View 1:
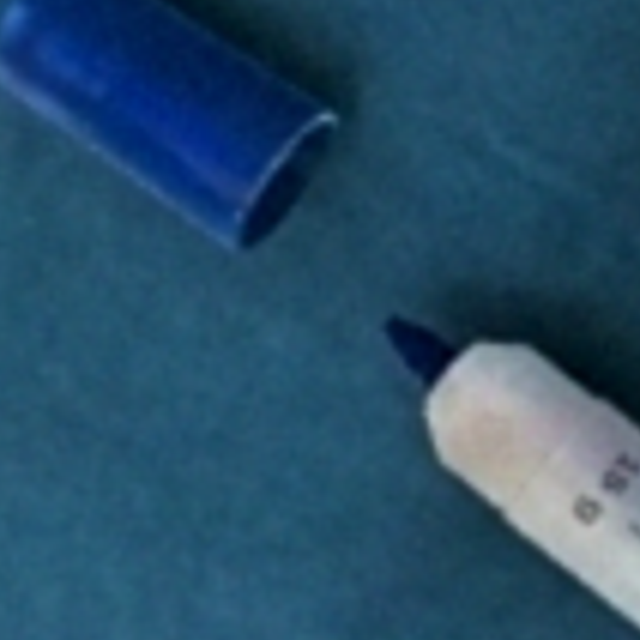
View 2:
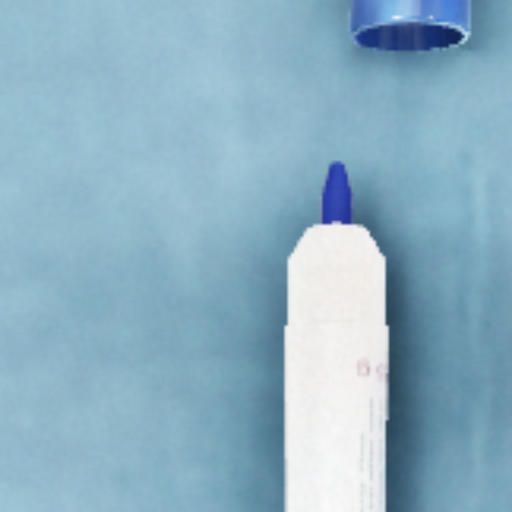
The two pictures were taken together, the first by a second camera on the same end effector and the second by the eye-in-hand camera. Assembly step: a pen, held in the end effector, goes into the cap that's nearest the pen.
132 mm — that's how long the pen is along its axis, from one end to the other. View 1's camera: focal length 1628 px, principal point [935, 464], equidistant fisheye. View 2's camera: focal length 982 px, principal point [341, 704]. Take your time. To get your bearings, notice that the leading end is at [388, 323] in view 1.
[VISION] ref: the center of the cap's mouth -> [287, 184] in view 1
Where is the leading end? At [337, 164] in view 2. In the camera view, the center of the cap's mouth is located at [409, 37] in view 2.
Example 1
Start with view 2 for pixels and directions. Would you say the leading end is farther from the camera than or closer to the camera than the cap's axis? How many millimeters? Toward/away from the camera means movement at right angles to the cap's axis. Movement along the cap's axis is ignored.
1.5 mm farther

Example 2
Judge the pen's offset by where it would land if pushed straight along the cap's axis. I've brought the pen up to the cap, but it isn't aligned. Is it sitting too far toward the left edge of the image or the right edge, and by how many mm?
The left edge, 9.1 mm

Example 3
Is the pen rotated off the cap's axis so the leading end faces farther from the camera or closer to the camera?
farther
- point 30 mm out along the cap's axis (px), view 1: [560, 368]
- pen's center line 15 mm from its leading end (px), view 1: [510, 423]
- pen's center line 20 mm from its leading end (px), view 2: [336, 325]
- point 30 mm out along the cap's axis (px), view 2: [403, 297]
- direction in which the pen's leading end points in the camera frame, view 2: [0.01, -0.97, -0.25]
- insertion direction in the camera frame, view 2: [0.00, -0.93, -0.37]
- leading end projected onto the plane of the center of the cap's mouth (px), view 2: [337, 41]
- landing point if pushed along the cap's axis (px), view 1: [270, 243]
